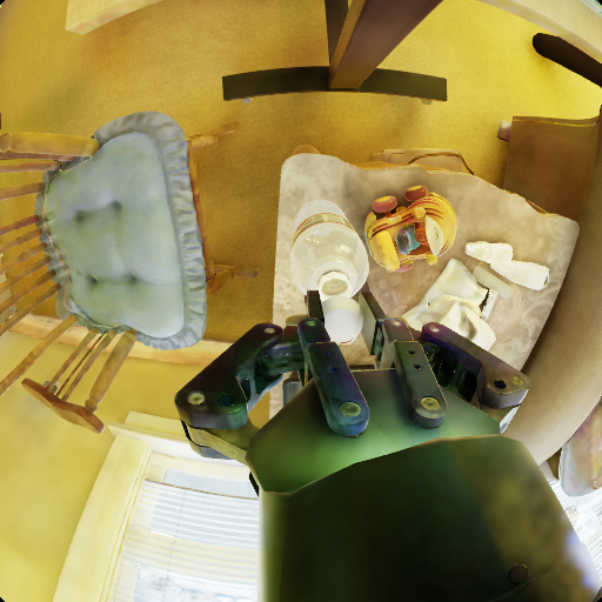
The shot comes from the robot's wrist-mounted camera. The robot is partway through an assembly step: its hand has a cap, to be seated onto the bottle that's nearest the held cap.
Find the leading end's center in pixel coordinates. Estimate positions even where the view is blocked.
(338, 315)

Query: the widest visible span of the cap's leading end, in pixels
47

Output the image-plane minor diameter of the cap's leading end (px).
36

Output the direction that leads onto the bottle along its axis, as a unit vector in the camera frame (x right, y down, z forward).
[0.01, -0.49, 0.87]

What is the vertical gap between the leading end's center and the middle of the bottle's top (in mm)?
23

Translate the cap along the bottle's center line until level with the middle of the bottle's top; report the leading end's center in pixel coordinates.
(334, 296)

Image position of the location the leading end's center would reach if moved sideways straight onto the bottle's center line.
(339, 309)

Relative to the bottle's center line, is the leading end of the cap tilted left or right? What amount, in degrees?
0 deg

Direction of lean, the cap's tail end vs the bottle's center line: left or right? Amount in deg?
0 deg

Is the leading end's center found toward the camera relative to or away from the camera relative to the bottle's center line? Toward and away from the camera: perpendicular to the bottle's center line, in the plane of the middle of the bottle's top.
away

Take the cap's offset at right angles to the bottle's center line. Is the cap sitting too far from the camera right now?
Yes
